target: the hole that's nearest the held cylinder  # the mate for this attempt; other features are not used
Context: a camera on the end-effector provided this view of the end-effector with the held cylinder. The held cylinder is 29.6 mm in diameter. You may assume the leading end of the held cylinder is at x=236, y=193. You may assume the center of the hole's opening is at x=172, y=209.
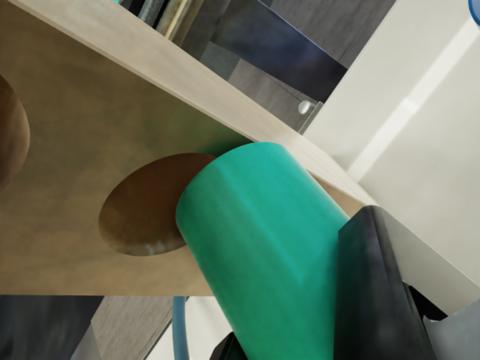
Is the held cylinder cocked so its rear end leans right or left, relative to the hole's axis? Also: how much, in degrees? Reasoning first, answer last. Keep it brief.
Leading end at x=236, y=193
30 mm back along its center line: x=319, y=310
If it were straight, that would be at x=316, y=310
The difference has a component of 3.2 px right
At about 5.69 px/mm, that's 3.2 / 5.69 = 0.6 mm
Its rear end leans asin(0.6 / 30) = 1° that way, so its leading end points left
Answer: right, 1°
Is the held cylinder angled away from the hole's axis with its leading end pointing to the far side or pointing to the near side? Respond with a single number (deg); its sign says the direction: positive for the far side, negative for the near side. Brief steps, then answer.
Leading end at x=236, y=193
30 mm back along its center line: x=319, y=310
If it were straight, that would be at x=316, y=310
The difference has a component of 2.5 px to the far side
At about 1.59 px/mm, that's 2.5 / 1.59 = 1.6 mm
Its rear end leans asin(1.6 / 30) = 3° that way, so its leading end points to the near side
Answer: -3
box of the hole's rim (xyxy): [98, 152, 235, 256]
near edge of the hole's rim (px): x=141, y=167
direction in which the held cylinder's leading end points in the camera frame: [-0.49, -0.67, 0.55]
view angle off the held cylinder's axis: 58°
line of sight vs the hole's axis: 52°
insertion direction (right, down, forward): [-0.47, -0.65, 0.60]
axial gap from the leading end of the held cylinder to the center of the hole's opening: 2.9 mm
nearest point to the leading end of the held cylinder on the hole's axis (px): x=177, y=218
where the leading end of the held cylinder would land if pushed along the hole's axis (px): x=230, y=184
